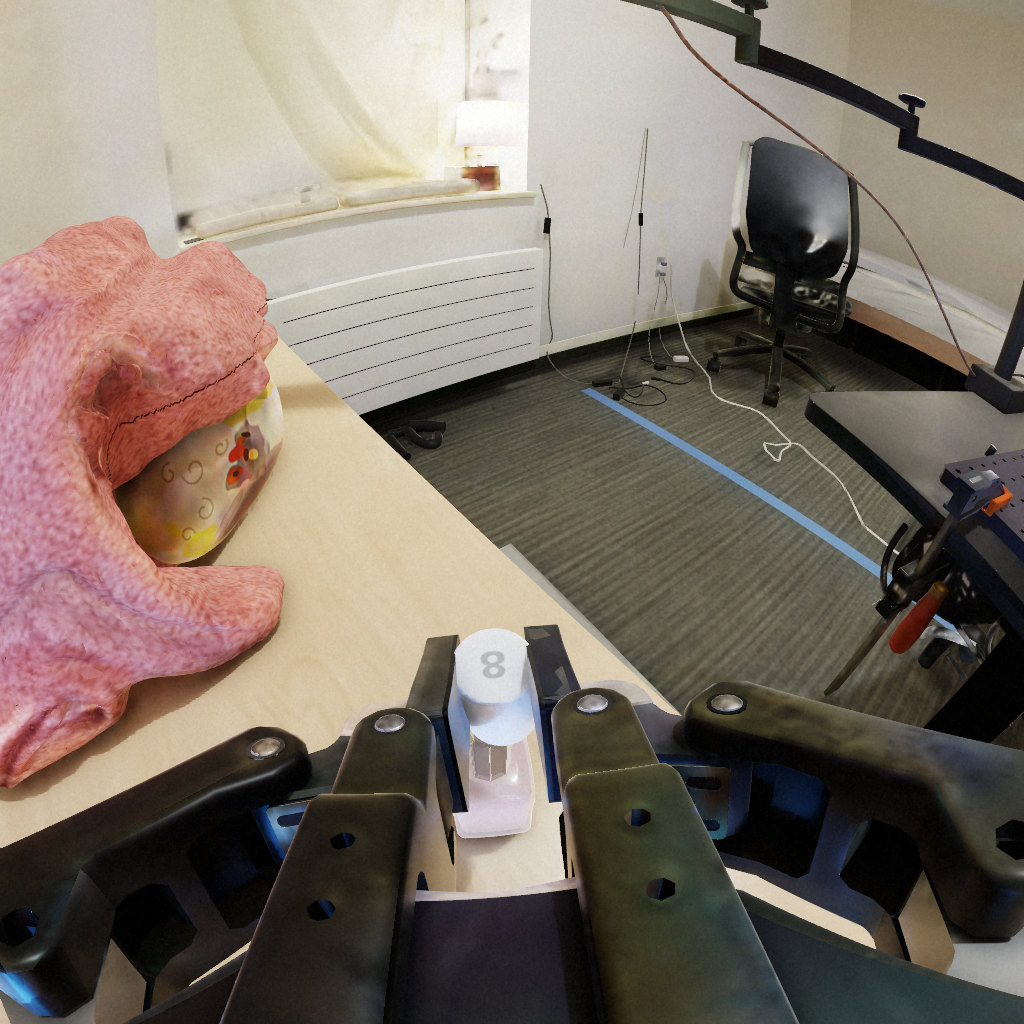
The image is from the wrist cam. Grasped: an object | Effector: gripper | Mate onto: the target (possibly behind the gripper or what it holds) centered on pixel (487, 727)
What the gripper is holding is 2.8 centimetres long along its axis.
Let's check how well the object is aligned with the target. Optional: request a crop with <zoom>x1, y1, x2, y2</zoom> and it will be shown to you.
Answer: <zoom>420, 570, 630, 780</zoom>
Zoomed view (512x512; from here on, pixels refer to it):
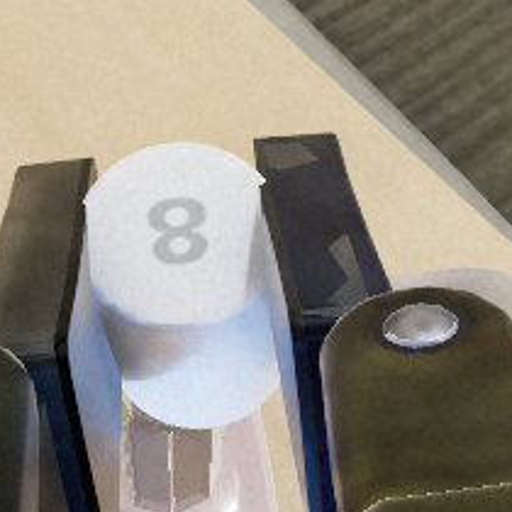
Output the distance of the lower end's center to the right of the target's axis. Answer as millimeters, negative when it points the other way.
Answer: 3.9
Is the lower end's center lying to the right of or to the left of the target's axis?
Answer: right
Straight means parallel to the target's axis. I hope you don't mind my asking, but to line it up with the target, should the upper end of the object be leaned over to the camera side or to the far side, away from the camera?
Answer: Far side
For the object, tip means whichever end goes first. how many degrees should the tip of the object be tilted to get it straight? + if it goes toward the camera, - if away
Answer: +9°
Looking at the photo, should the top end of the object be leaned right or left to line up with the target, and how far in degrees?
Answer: Right, 4°
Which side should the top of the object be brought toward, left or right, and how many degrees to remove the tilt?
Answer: Right, 4°
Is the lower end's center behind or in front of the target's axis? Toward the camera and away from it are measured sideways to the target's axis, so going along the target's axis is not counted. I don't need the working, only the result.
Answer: in front
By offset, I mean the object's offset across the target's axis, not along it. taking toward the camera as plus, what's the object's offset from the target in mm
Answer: +4.1 mm
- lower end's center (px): (199, 344)
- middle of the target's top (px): (163, 383)
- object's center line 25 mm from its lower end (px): (180, 243)
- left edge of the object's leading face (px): (110, 348)
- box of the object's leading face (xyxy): [111, 264, 289, 429]
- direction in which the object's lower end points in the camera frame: [0.05, 0.66, 0.75]
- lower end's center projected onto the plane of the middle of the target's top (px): (199, 415)
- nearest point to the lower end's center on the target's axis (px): (159, 311)
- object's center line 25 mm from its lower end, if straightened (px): (199, 202)
